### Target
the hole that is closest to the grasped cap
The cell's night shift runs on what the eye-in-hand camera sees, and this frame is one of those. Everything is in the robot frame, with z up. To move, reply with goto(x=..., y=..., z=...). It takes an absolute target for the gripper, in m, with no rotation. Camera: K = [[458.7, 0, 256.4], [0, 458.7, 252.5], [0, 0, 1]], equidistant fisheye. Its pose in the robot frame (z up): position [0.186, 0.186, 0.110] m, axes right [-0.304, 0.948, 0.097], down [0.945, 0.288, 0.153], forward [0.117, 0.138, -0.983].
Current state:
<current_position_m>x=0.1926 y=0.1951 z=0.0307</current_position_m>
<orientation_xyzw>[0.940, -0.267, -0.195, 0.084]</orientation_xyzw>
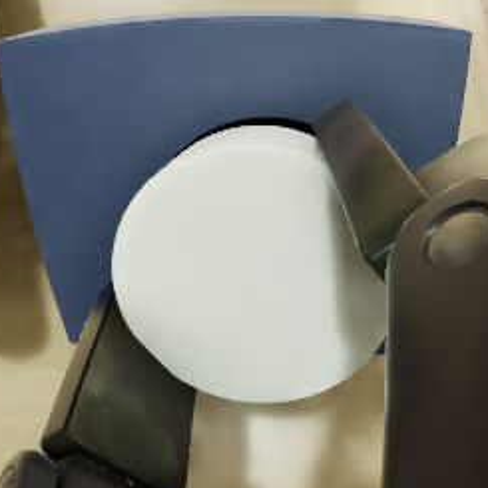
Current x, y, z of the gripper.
x=0.1926 y=0.1951 z=0.0307
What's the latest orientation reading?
[0.940, -0.267, -0.195, 0.084]
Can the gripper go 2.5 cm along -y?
goto(x=0.1926, y=0.1701, z=0.0307)
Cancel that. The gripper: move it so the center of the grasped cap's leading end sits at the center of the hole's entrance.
goto(x=0.1899, y=0.1961, z=0.0252)
